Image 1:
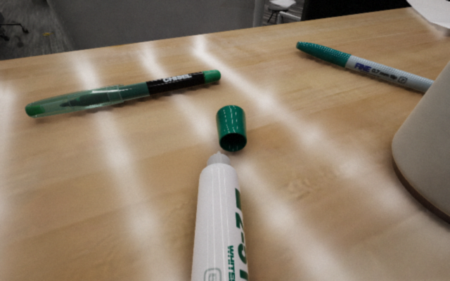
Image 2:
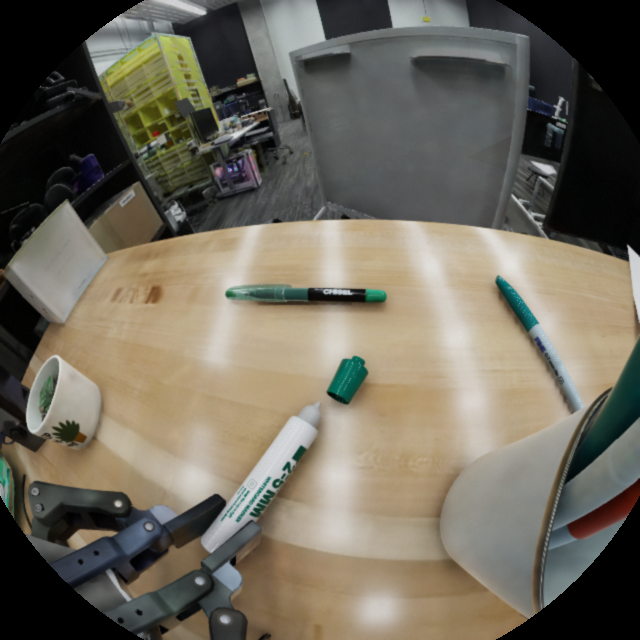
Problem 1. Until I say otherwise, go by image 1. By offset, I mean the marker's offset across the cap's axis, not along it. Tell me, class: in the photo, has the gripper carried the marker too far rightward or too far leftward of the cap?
It has carried it too far leftward.

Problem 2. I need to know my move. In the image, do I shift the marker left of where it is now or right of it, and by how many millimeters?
Right of it, 7.7 mm

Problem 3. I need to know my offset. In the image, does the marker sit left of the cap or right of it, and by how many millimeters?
Left of it, 7.7 mm

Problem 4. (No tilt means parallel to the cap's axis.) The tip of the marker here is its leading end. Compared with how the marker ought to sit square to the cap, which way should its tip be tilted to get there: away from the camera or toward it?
Toward it

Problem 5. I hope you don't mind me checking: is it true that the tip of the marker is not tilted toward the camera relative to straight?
Yes
